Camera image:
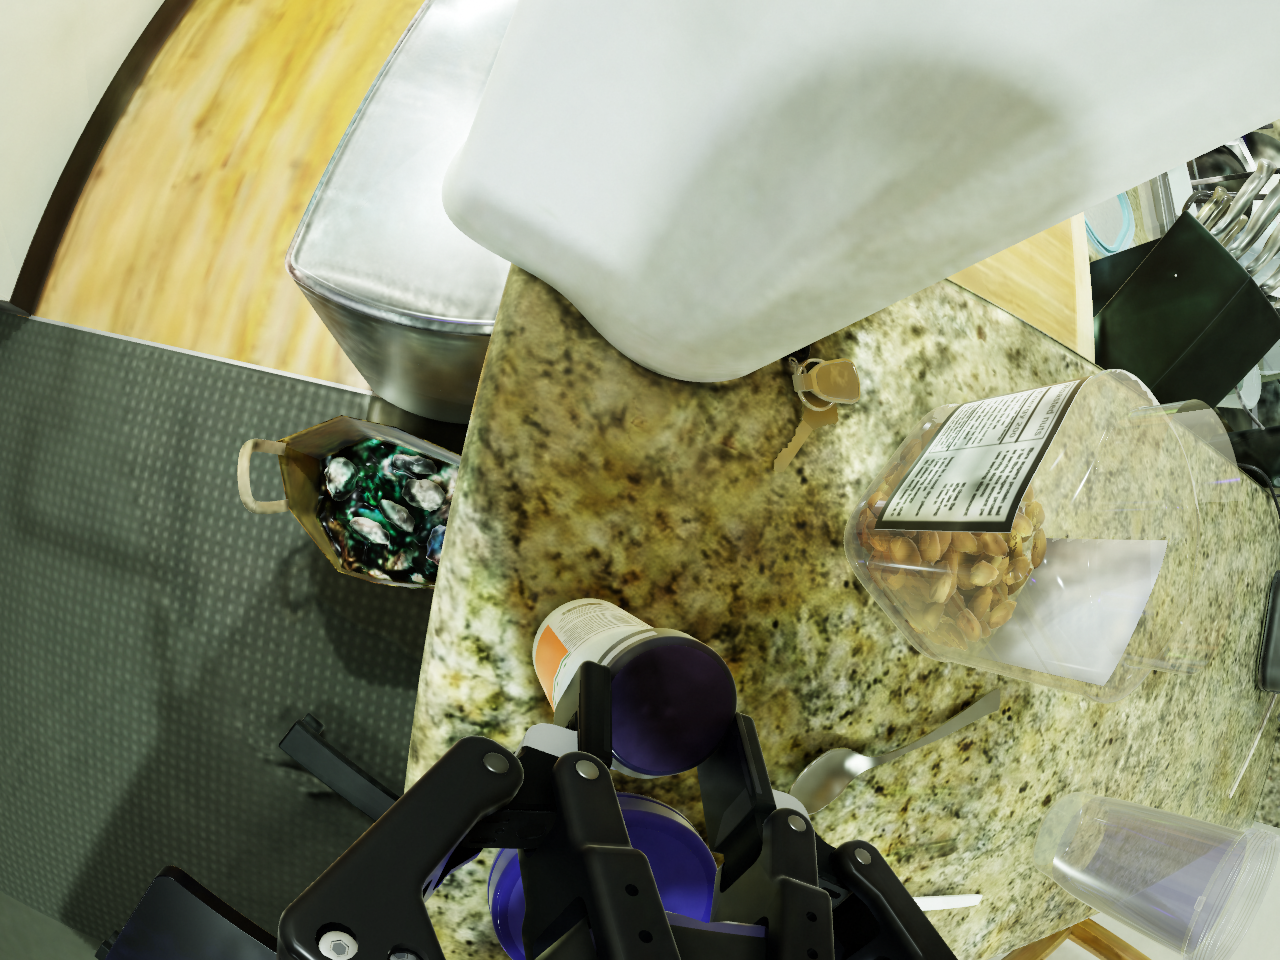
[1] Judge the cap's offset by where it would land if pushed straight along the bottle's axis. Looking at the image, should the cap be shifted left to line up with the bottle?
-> No

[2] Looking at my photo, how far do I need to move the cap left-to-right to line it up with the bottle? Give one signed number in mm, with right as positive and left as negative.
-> +1.7 mm

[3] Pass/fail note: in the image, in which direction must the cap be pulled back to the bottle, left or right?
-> Right

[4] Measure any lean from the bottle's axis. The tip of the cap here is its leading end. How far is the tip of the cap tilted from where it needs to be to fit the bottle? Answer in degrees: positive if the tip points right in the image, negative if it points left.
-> +2°

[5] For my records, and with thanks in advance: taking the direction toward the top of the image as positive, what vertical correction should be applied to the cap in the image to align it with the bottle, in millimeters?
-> -11.2 mm

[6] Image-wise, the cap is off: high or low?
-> High

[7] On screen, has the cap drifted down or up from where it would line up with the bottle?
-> Up
